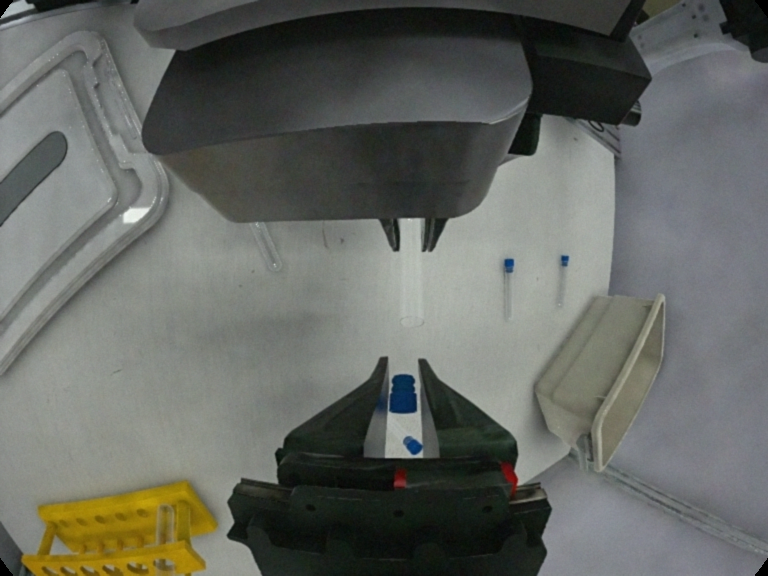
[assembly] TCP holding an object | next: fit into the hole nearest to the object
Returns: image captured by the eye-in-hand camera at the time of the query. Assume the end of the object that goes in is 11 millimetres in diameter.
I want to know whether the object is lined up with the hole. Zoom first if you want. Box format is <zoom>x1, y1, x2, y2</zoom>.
<zoom>330, 280, 480, 430</zoom>
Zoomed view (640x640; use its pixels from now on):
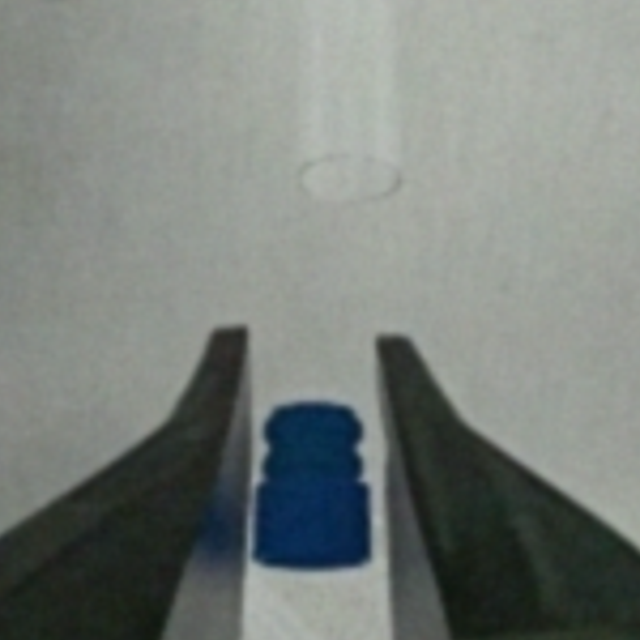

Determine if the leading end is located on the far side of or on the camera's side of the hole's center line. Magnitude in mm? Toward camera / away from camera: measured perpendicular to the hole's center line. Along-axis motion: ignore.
4.5 mm to the far side
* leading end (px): (313, 412)
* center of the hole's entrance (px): (349, 180)
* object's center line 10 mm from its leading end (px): (312, 501)
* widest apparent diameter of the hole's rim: 98 px
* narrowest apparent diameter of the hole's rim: 44 px
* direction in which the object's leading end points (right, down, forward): [0.03, -0.86, 0.51]
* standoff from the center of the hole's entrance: 26.4 mm
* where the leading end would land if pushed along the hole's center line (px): (315, 197)
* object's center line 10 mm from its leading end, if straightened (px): (311, 500)
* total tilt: 2°
